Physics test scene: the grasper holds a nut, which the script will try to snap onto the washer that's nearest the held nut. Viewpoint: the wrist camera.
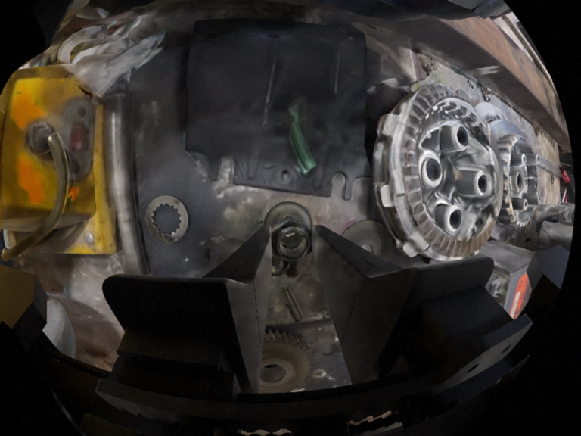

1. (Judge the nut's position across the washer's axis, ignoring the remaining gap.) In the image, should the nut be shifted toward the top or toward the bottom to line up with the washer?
Toward the top
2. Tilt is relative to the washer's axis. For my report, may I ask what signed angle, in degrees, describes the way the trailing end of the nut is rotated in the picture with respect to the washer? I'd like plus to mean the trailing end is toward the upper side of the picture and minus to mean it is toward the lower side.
-7°
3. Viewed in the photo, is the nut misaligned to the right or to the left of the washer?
Left
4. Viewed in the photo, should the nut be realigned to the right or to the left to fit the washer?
Right
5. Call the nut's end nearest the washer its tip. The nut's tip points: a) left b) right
b
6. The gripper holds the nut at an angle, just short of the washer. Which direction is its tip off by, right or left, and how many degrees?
Right, 5 degrees
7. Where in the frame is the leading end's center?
[290, 238]
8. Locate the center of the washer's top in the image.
[288, 226]
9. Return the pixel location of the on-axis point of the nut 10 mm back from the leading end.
[292, 245]
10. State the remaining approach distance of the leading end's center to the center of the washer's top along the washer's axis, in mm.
Unclear from nearly end-on: about 5 to 20 mm. A side view would help.
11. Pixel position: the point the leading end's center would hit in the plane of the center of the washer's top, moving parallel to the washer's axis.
[286, 232]
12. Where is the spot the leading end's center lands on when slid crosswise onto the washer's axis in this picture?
[293, 231]
